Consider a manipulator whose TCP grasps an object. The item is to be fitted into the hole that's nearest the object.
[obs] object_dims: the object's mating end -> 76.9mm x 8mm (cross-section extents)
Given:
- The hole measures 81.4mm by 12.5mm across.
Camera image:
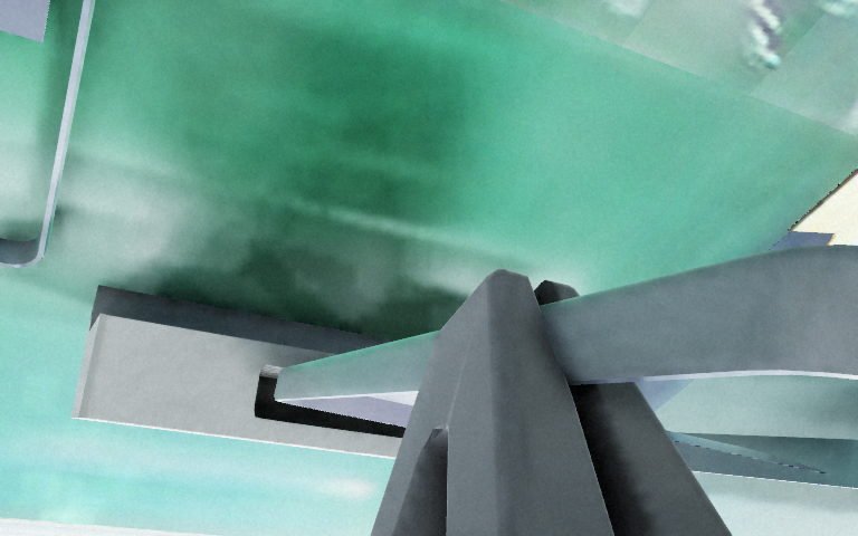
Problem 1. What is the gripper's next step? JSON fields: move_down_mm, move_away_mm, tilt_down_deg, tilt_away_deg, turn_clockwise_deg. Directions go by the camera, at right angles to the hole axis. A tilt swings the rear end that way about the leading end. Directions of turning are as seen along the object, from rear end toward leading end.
{"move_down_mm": -0.2, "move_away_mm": 0.1, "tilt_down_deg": -1, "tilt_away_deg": 4, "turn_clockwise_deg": -3}

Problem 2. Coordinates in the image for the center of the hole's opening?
(416, 414)

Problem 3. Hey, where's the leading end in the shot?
(422, 415)

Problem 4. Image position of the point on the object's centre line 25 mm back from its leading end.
(460, 417)

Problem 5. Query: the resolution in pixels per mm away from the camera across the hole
3.7

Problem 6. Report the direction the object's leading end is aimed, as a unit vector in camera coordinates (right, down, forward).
[-0.35, 0.14, 0.93]

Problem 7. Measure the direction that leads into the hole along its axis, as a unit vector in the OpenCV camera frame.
[-0.41, 0.16, 0.90]

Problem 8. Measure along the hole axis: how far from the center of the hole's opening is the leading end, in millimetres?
4.0 mm

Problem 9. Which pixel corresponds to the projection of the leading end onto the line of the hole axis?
(422, 414)

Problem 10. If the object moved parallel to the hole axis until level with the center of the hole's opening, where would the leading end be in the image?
(415, 415)
